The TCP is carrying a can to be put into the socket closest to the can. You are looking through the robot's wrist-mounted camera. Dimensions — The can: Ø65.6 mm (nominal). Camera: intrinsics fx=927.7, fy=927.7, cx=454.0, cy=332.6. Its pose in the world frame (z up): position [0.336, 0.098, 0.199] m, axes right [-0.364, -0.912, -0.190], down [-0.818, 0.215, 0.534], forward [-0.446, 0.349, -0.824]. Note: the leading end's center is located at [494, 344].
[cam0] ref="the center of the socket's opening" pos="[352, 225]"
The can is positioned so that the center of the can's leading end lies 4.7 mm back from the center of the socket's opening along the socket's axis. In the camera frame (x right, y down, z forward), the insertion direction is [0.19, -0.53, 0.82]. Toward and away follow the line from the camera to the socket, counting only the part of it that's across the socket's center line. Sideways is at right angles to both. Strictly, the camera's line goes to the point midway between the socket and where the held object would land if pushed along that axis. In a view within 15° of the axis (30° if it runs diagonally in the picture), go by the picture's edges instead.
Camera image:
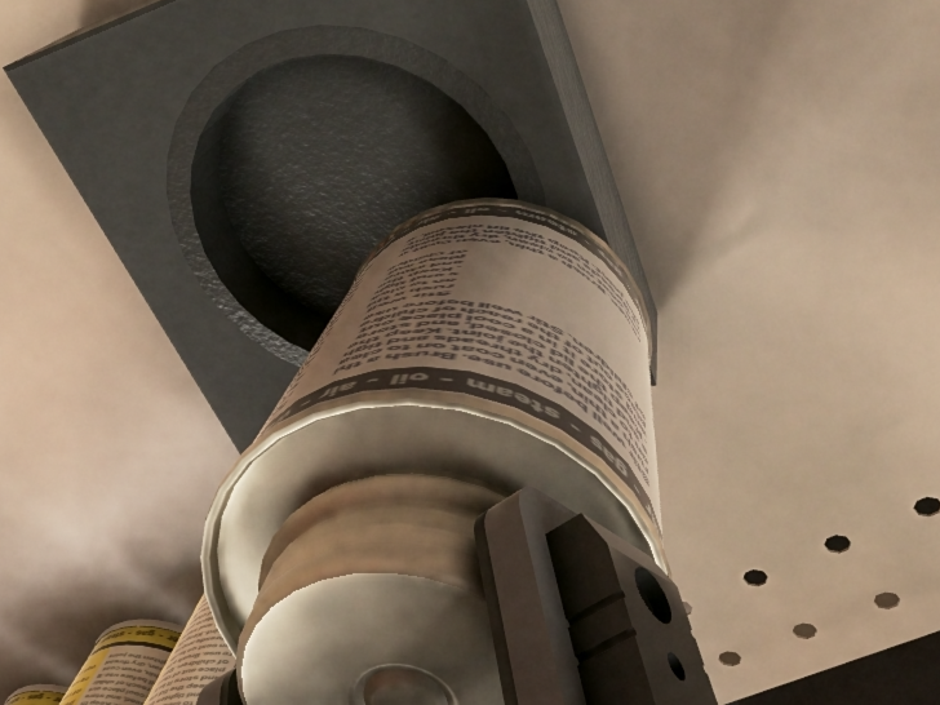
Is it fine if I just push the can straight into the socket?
No. Swing the can's back end 7 degrees away from the camera, pivoting on its leading end. Shift the can 37.6 mm left and 9.8 mm toward the camera. Then slide it straight in.
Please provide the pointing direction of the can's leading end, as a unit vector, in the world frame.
[-0.09, 0.08, -0.99]
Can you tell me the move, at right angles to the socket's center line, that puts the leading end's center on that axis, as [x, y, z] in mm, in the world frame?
[32.9, 20.7, 0.0]
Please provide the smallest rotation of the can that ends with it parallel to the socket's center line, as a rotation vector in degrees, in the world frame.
[-5, -5, 0]
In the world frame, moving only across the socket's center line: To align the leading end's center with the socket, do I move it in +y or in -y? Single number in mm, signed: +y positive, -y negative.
+20.7
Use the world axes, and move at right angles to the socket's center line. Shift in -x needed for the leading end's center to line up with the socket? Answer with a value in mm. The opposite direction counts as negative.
-32.9
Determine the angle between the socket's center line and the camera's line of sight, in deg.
31 degrees
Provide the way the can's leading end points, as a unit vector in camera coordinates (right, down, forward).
[0.15, -0.44, 0.89]
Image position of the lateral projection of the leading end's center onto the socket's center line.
[345, 235]
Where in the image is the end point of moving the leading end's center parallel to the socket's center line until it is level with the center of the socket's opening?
[497, 332]
